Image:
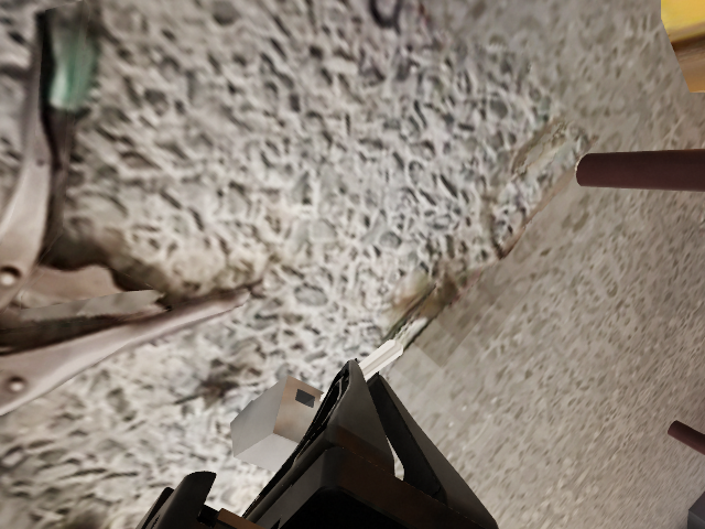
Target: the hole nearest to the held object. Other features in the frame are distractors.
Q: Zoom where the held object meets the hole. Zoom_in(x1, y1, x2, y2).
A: zoom_in(240, 340, 360, 460)
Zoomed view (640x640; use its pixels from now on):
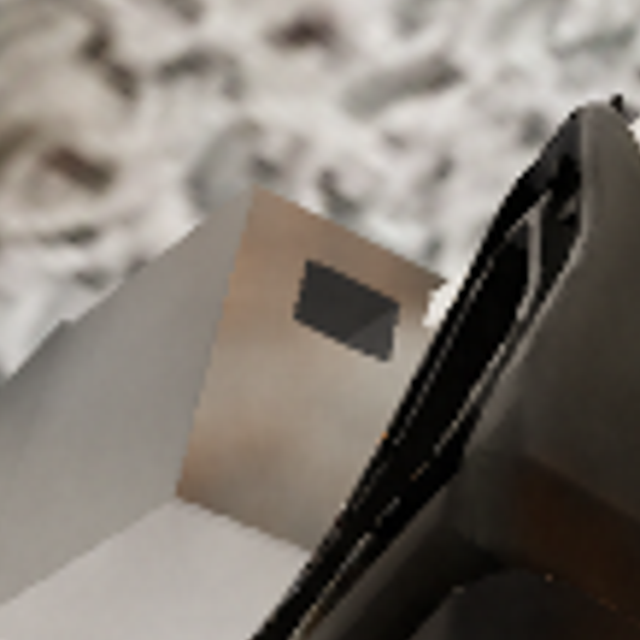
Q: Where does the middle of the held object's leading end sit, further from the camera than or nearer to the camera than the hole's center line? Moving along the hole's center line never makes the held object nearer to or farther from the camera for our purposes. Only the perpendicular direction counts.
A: further
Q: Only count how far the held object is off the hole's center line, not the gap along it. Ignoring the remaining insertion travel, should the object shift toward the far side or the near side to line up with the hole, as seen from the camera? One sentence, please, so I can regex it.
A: It should shift toward the near side.
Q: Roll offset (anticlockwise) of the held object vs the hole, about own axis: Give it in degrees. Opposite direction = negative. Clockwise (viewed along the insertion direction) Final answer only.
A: -8
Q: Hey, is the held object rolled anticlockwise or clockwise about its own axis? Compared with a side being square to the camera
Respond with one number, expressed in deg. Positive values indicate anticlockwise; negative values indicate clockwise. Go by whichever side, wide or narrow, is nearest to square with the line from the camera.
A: 32
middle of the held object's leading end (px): (447, 322)
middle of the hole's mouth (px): (348, 311)
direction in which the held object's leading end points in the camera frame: [-0.52, 0.61, 0.60]
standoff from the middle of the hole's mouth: 0.19 cm
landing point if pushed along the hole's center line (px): (436, 329)
